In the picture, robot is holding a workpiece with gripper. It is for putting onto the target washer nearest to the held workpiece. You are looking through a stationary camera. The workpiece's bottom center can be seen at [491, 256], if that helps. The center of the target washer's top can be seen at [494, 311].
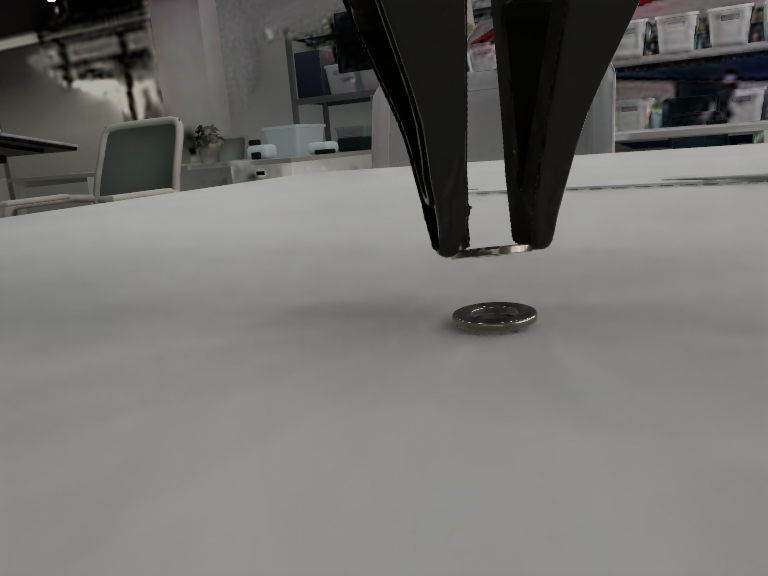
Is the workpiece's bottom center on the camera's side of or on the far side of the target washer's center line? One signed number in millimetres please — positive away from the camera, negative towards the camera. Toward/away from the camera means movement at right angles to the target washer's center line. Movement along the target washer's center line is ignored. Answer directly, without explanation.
9

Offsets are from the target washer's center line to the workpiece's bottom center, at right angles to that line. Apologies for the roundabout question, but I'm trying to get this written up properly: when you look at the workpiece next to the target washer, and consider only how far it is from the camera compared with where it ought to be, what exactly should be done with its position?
Move it closer to the camera

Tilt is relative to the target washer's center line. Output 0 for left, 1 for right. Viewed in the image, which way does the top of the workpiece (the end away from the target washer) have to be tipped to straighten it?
1

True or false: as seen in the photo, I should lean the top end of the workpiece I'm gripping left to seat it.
False

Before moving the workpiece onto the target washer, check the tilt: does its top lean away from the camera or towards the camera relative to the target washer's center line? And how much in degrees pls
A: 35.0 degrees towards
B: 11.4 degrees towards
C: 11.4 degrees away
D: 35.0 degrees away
C

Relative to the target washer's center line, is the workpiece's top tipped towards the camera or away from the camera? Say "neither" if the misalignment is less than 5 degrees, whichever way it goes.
away

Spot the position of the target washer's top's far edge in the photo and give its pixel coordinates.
[493, 301]

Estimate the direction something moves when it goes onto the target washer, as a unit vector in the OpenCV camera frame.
[0.08, 0.97, 0.22]

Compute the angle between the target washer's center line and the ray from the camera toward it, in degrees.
74.9

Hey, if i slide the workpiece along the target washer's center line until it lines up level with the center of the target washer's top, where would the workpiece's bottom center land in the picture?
[493, 302]
